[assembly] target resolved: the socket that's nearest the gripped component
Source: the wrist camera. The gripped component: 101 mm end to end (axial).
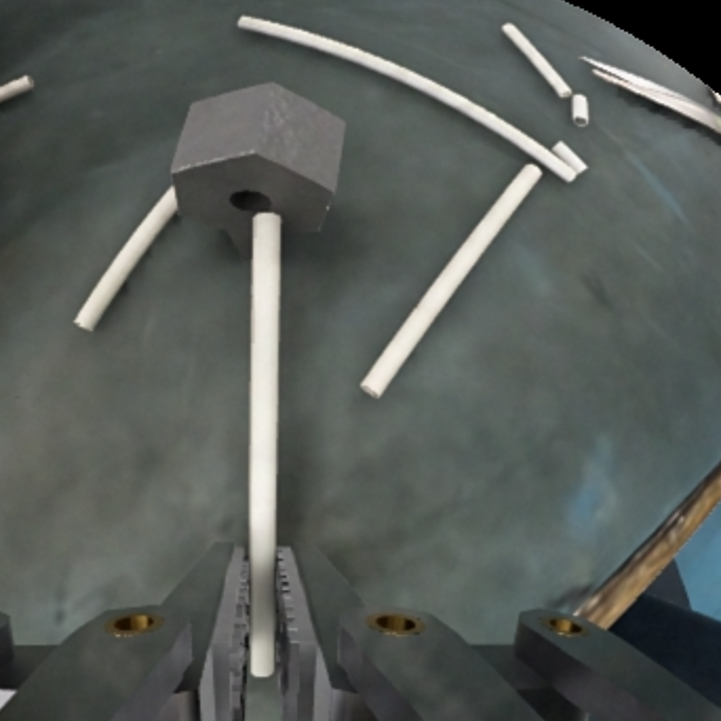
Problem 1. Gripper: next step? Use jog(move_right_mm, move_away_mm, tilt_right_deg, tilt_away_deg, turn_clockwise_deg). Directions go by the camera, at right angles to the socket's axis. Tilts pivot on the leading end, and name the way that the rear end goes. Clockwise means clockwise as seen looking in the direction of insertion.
jog(-3.9, -2.7, -8, -7, 0)
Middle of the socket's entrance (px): [250, 201]
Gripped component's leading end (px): [267, 218]
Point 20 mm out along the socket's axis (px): [234, 282]
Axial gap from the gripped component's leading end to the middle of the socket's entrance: 2.0 mm
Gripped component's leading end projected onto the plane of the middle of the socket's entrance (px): [268, 210]
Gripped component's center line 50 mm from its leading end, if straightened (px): [230, 444]
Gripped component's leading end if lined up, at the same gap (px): [248, 208]
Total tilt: 10°
